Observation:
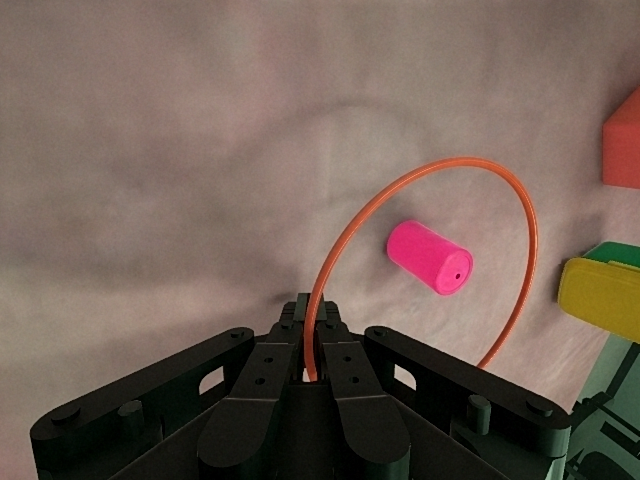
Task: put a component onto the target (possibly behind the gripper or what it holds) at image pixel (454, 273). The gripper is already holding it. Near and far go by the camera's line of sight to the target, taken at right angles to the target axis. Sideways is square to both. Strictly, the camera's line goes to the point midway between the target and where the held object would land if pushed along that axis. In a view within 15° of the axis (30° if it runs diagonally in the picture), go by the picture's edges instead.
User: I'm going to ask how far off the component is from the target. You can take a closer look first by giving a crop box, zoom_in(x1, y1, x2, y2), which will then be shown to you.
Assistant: zoom_in(200, 120, 560, 480)
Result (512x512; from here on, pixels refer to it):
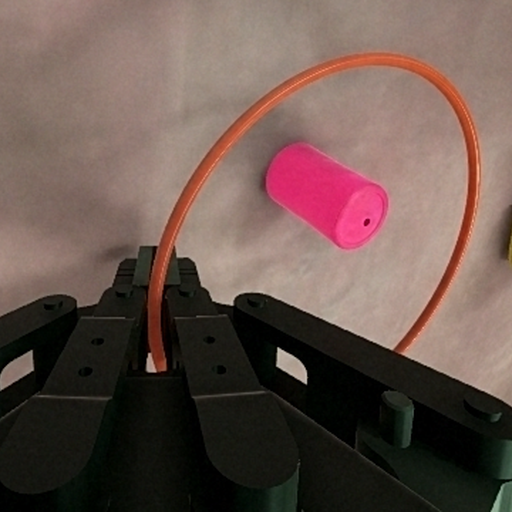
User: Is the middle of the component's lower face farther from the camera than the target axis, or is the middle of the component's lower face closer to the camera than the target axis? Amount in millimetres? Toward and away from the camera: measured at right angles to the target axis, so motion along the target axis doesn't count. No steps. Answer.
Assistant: closer, 7.1 mm
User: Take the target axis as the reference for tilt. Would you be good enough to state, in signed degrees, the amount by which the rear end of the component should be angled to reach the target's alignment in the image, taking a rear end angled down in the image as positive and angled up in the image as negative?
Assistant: +3°
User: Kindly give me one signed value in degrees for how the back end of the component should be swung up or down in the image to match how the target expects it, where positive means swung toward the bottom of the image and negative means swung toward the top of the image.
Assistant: +3°
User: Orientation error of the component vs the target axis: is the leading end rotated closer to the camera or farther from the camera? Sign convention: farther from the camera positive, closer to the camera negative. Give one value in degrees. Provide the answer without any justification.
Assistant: 2
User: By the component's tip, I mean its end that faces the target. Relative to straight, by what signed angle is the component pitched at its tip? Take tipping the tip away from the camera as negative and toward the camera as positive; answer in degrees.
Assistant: -2°
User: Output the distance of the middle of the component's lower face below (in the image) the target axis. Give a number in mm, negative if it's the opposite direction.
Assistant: 18.9
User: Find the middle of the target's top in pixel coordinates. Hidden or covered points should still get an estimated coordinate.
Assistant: (362, 218)
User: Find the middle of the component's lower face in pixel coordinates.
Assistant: (335, 262)
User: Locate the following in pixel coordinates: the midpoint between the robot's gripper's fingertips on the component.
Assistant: (157, 276)
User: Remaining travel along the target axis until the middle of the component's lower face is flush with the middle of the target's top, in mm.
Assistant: 6.1 mm
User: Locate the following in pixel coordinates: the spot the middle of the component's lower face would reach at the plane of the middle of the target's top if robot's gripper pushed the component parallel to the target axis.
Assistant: (323, 253)
